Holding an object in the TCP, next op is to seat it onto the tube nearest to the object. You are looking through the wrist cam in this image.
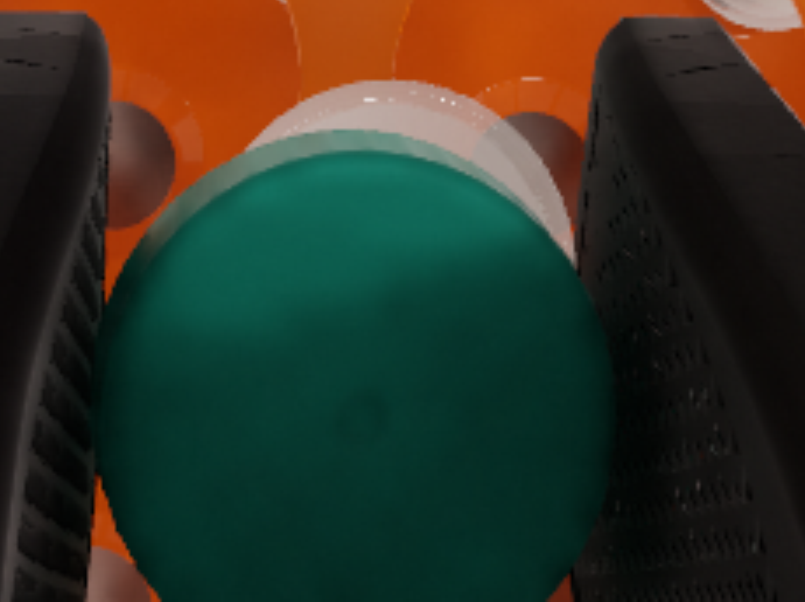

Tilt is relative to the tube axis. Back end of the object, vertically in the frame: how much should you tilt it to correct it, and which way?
7°, up
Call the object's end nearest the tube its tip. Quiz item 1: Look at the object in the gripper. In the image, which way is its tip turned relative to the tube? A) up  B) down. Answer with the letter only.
A
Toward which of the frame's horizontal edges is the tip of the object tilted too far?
Toward the top edge
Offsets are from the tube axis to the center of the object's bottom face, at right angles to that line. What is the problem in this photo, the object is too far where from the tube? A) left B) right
A
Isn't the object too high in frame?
No
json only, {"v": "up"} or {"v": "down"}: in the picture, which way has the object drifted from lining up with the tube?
{"v": "down"}
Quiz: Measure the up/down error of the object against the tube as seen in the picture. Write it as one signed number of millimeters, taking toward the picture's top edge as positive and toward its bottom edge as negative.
-5.3 mm
